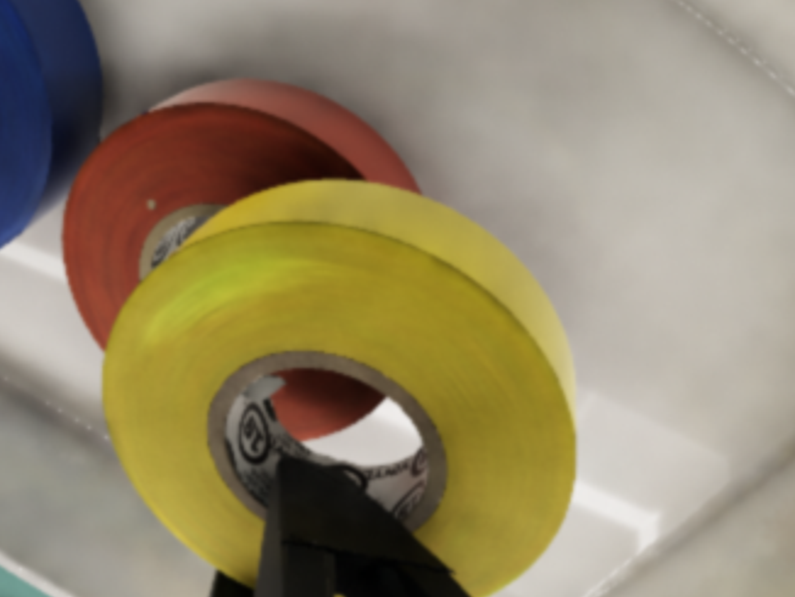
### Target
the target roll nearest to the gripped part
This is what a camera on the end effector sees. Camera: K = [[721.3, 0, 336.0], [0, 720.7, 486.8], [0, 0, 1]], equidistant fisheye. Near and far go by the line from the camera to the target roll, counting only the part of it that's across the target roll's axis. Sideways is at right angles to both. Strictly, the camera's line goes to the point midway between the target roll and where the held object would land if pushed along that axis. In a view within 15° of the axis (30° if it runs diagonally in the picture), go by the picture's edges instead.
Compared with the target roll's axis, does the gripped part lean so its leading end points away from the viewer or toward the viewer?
away
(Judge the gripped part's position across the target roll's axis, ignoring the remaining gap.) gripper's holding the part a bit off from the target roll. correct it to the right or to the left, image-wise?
to the left
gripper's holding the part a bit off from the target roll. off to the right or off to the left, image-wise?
to the right
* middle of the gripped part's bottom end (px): (351, 393)
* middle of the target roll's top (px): (223, 293)
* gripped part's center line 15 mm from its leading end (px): (328, 446)
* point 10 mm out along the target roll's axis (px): (201, 320)
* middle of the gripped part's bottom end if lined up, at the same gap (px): (189, 333)
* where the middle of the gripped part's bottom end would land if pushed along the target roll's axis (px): (373, 347)
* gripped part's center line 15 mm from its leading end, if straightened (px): (324, 449)
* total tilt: 4 degrees
